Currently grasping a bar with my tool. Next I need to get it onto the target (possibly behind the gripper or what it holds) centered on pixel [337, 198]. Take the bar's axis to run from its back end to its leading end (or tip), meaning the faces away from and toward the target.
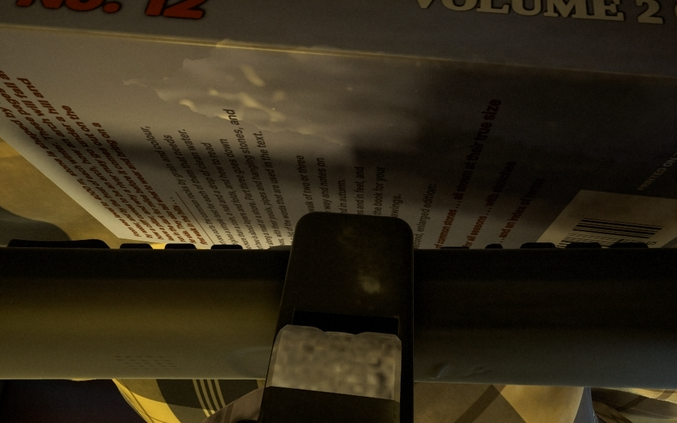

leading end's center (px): (318, 273)
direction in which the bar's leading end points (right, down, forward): [0.02, -0.85, 0.52]
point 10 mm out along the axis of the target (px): (331, 234)
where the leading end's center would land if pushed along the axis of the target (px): (331, 194)
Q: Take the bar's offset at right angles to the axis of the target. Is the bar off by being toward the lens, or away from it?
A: Toward the lens, 2 mm.
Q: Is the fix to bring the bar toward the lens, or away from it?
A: Away from the lens, 2 mm.
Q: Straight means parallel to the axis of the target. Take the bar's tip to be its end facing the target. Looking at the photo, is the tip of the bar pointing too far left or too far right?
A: It's pointing too far left.
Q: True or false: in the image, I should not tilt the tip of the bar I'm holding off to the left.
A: True
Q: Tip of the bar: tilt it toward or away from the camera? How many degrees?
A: Toward, 7°
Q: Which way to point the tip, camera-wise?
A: Toward the camera.
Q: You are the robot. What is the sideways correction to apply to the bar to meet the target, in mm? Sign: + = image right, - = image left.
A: +2 mm
